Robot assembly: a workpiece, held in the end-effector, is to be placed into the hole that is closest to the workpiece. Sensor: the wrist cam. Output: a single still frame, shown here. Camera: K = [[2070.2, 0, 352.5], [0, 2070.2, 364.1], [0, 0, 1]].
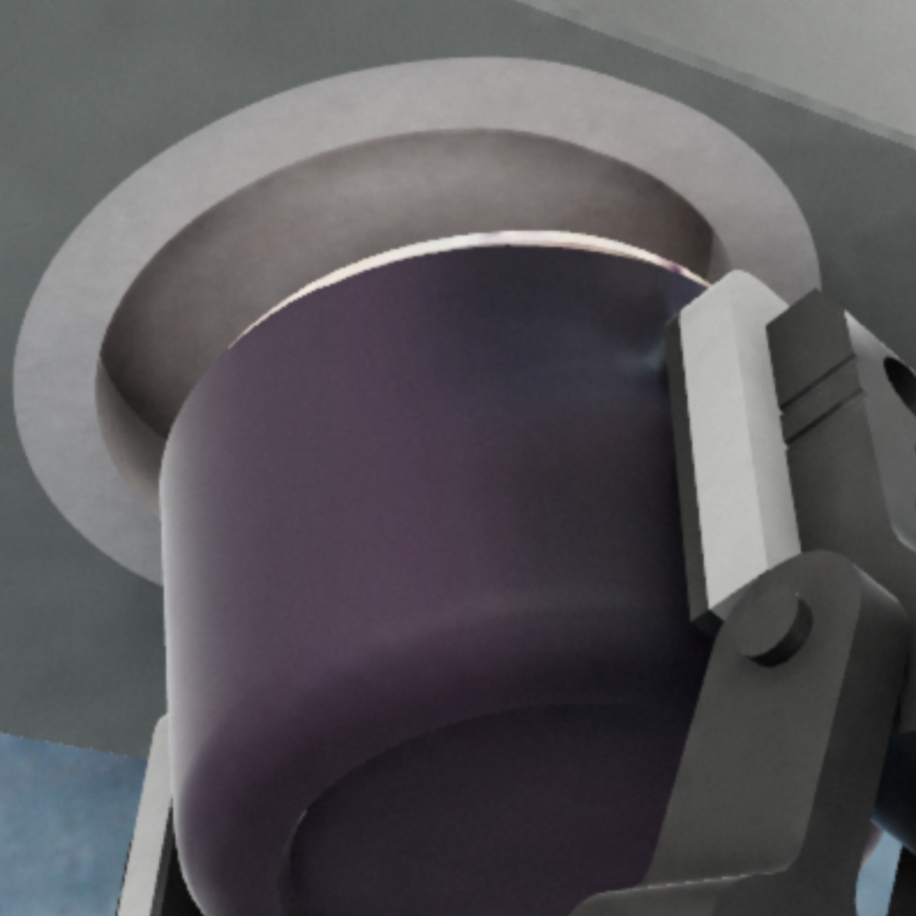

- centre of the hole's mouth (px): (422, 379)
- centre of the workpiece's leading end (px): (484, 463)
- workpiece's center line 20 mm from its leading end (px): (511, 634)
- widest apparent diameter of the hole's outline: 655 px
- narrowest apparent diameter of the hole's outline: 439 px
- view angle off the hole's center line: 47°
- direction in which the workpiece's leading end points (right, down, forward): [-0.07, -0.69, 0.72]
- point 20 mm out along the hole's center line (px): (456, 544)
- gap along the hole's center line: 9.0 mm
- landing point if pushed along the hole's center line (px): (468, 392)
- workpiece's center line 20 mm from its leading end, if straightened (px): (523, 639)

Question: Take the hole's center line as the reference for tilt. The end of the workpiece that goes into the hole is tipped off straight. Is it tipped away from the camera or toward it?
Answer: away

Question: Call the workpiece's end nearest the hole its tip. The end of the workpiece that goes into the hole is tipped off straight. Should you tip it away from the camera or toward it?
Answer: toward

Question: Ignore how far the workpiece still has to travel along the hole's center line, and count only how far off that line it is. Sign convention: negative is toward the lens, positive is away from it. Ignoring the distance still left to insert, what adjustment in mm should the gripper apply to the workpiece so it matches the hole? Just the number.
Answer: -3.2

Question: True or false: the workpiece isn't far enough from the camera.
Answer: False

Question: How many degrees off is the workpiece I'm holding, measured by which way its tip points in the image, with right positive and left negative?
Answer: 3°

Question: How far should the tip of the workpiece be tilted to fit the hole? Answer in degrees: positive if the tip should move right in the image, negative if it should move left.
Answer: -3°
